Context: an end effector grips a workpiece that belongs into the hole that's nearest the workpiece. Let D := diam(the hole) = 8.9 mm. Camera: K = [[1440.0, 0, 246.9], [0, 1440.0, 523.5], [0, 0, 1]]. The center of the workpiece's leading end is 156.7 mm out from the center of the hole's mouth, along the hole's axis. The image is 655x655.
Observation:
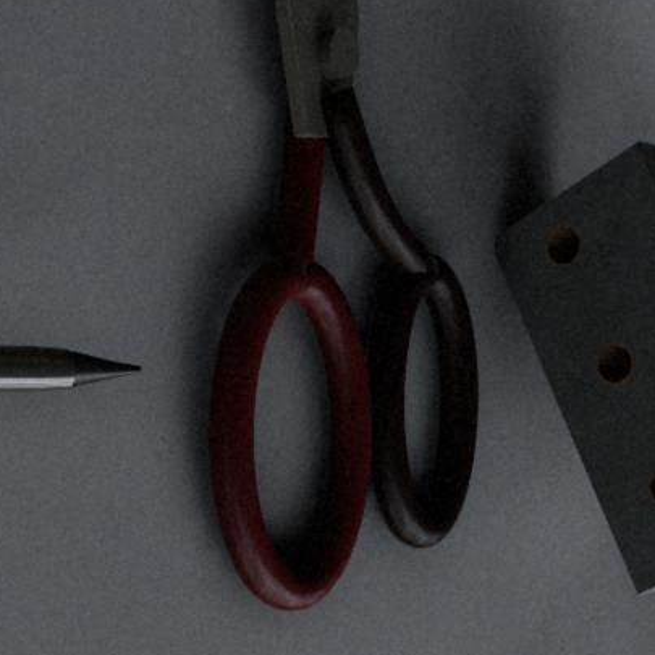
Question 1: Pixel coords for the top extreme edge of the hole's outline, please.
[615, 345]
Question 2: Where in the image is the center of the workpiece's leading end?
[141, 369]
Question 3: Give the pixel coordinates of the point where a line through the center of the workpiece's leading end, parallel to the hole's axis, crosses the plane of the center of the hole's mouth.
[602, 364]
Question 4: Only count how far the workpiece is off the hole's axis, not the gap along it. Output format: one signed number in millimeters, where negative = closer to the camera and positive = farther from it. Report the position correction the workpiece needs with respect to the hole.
-3.4
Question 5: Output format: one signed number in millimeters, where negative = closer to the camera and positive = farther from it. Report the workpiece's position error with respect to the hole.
3.4
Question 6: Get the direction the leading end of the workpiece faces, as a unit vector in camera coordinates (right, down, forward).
[0.83, -0.06, 0.56]
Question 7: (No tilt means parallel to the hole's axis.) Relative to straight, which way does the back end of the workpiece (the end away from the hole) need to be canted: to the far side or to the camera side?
Camera side
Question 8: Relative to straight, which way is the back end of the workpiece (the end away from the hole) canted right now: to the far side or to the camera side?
Far side
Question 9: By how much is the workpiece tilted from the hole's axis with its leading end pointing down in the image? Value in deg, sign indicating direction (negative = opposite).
1
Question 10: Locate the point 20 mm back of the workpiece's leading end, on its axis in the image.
[32, 369]
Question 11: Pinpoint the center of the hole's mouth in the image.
[614, 364]
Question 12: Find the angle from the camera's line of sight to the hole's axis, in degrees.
28°
